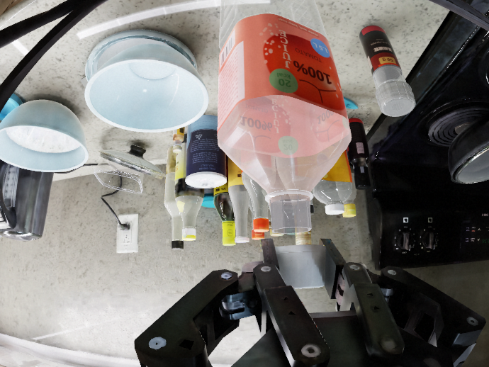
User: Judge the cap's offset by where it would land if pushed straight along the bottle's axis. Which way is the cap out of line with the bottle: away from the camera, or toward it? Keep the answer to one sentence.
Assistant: It is out of line toward the camera.
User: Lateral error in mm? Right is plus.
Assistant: 3.8 mm
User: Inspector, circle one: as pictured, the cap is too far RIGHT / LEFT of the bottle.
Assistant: Right
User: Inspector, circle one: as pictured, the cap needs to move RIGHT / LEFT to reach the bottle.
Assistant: Left
